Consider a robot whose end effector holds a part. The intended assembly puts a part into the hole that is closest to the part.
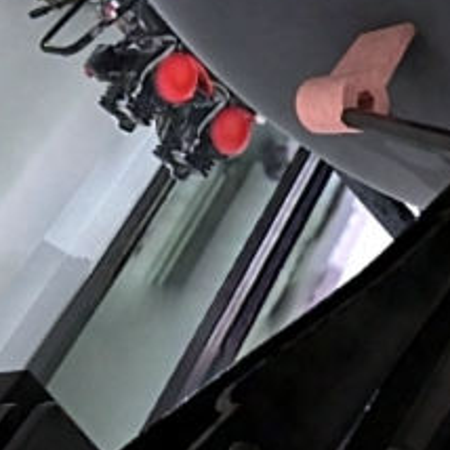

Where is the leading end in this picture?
(349, 116)
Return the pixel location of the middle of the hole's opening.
(365, 101)
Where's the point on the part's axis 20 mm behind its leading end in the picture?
(382, 126)
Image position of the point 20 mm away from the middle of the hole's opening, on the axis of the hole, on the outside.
(414, 98)
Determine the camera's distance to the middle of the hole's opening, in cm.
20.3 cm
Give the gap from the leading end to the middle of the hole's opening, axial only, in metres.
0.0017
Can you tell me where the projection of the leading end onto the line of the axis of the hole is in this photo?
(369, 101)
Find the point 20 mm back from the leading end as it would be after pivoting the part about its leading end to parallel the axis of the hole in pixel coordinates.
(398, 114)
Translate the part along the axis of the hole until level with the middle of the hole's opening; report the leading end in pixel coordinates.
(345, 117)
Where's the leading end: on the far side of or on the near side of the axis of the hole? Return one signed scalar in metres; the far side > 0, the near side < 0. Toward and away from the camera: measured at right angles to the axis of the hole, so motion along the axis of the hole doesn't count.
-0.0075
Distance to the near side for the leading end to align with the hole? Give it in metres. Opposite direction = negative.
-0.0075
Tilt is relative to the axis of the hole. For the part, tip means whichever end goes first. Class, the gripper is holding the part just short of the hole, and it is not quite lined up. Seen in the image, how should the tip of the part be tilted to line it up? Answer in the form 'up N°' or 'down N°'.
down 7.1°
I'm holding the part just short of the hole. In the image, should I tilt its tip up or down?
Down
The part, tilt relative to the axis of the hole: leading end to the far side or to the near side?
Far side
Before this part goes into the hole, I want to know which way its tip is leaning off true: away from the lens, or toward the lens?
Away from the lens
